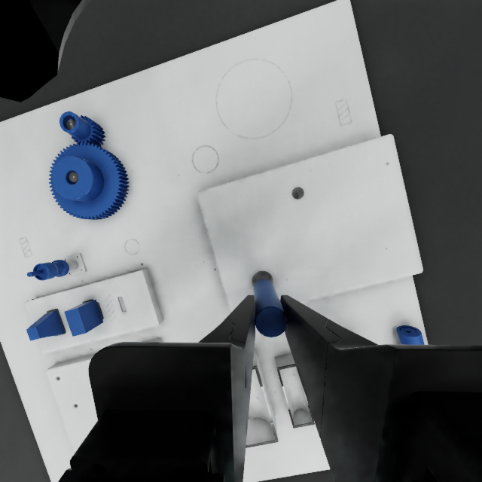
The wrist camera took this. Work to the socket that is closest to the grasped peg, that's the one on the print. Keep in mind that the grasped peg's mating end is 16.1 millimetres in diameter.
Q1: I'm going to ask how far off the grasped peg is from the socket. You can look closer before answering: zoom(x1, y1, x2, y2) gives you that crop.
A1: zoom(220, 250, 320, 350)
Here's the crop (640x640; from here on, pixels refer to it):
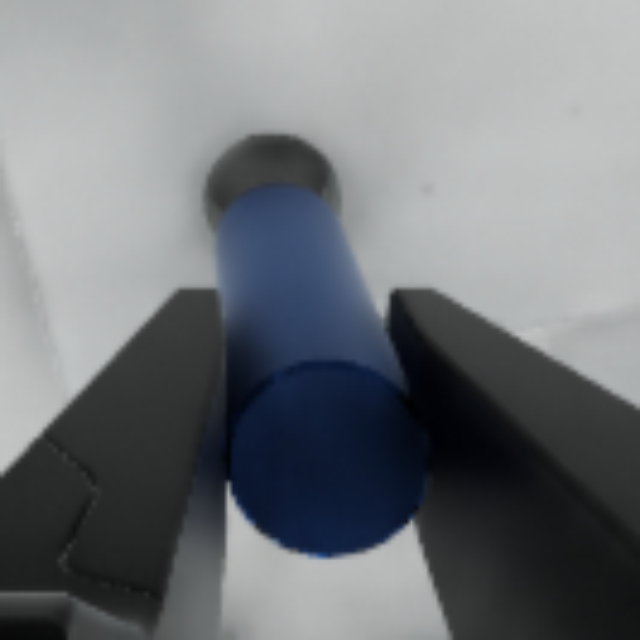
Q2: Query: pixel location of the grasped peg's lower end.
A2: (279, 245)
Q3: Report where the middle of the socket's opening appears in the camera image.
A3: (272, 200)
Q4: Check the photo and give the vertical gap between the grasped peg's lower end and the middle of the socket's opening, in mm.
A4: 2.5 mm
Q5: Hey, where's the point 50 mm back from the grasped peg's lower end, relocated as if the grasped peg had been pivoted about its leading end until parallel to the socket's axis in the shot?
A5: (327, 464)
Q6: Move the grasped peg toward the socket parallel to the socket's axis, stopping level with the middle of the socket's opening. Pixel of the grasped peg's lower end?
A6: (278, 238)
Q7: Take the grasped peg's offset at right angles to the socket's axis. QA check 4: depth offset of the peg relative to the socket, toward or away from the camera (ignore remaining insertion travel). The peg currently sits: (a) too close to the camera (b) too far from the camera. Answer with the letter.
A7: b
